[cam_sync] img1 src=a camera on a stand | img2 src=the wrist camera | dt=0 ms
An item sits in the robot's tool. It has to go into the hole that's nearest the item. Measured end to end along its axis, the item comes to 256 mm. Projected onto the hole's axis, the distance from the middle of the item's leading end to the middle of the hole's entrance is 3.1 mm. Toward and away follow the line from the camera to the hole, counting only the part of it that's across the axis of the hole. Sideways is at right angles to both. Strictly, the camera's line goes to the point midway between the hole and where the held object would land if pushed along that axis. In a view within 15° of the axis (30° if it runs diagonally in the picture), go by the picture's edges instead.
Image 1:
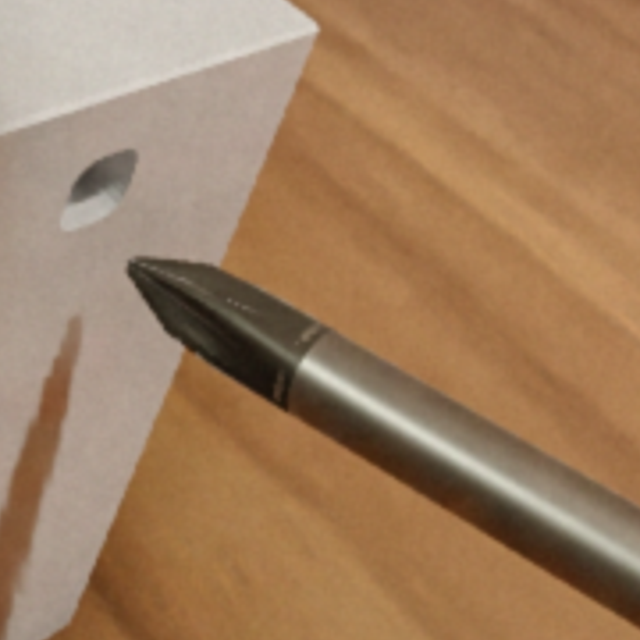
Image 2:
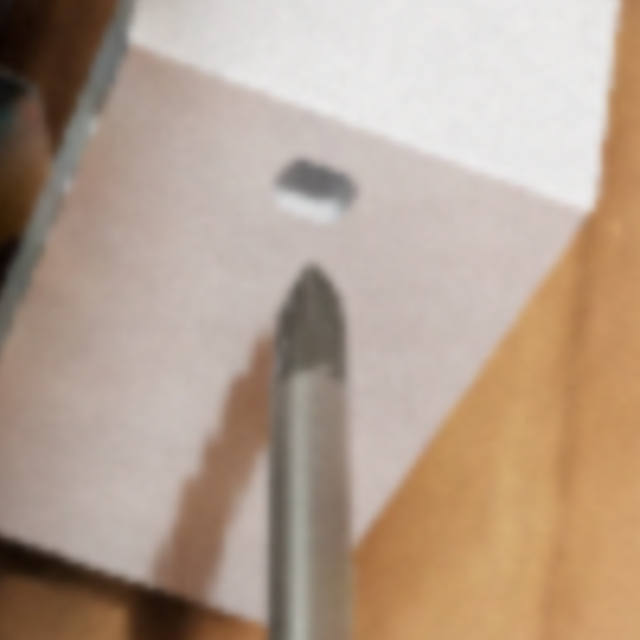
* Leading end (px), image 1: (130, 263)
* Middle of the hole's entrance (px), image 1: (99, 189)
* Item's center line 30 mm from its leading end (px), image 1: (523, 498)
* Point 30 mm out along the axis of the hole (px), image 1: (445, 504)
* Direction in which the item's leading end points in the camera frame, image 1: [-0.81, -0.37, 0.46]
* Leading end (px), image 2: (310, 266)
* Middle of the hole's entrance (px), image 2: (313, 192)
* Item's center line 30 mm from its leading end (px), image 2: (309, 551)
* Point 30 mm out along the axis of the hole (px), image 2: (248, 499)
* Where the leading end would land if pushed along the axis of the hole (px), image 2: (316, 238)
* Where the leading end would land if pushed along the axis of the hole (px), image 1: (100, 236)

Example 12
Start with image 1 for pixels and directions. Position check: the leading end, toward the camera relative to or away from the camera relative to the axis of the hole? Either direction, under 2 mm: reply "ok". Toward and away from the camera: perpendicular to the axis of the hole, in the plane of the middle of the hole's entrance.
Away

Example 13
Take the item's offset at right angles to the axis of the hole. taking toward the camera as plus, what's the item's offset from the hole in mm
-5 mm

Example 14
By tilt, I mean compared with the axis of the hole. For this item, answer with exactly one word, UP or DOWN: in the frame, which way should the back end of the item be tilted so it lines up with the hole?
DOWN

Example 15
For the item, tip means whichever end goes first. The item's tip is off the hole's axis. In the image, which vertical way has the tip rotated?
Down

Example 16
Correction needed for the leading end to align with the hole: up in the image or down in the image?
Up

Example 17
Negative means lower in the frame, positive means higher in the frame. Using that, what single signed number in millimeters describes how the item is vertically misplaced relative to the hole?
-2 mm

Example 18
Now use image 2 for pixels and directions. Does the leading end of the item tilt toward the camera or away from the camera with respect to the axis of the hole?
Away

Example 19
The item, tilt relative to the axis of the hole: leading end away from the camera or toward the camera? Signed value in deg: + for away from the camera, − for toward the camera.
7.7

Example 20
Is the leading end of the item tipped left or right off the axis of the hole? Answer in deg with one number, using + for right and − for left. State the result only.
-7.6
